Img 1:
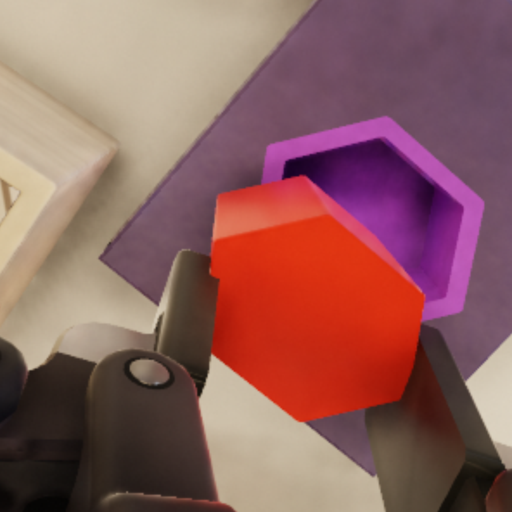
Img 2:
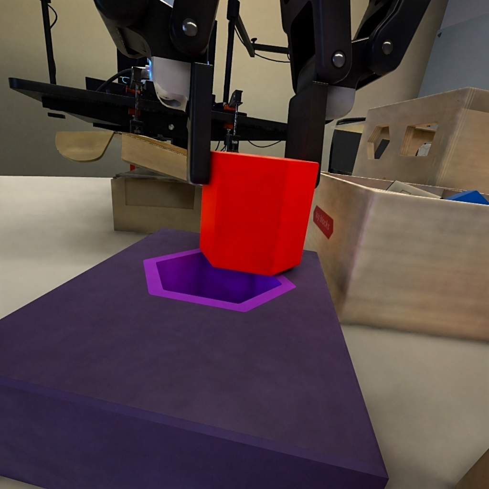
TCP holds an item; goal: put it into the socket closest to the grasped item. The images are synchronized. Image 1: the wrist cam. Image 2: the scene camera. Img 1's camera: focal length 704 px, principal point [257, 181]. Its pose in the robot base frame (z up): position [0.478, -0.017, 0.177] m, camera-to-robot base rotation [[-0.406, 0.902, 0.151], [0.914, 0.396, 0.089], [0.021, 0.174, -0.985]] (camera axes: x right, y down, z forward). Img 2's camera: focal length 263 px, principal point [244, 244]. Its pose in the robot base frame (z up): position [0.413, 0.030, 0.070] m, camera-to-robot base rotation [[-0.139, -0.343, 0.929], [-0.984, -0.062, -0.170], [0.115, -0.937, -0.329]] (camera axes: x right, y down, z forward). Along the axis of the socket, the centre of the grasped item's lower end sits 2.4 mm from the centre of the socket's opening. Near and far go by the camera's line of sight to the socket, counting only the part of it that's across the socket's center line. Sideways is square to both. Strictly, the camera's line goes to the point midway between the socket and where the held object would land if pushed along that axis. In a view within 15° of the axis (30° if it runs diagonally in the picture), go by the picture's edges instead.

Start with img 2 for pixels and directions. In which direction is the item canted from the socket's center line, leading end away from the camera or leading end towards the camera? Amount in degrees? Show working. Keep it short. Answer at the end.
If it were straight, the item would be seen about 68° from end-on
It's seen about 67° from end-on
Its rear end leans 68 - 67 = 1° towards the camera, so its leading end points away from the camera
=> Away, 1 degree
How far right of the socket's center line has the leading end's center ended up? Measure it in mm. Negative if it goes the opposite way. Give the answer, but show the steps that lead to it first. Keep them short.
Leading end at [248, 257], socket at [217, 273]
Gap along the axis ≈ 2.4 mm
Pushed straight in, it lands at [248, 262]
Its miss has a component of 29.1 px right
Scale that way ≈ 2.56 px/mm
Offset = 29.1 / 2.56 = 11.4 mm
=> 11.4
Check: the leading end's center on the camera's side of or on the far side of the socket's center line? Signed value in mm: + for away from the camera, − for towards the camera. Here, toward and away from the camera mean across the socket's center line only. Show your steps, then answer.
Img 2: leading end at [248, 257], socket at [217, 273]
Img 1: leading end at [292, 255], socket at [367, 230]
Let g be the gap along the axis, d the offset away from img 2's camera, and s the offset to the right in img 2
s ≈ 11.3 mm
In img 2 it looks 7.5 mm out along the axis: 0.9 g + 0.44 d - 0.03 s = 7.5
In img 1 it looks -16.3 mm across the axis (right is positive): -0.93 d - 0.37 s = -16.3
Solving: g = 2.3 mm, d = 13.0 mm
=> 13.0
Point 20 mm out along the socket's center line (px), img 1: [385, 255]
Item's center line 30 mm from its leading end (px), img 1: [307, 302]
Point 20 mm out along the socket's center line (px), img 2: [222, 220]
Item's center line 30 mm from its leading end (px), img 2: [257, 183]
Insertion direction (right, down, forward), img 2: [-0.12, 0.94, 0.33]
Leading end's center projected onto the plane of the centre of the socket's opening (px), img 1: [291, 252]
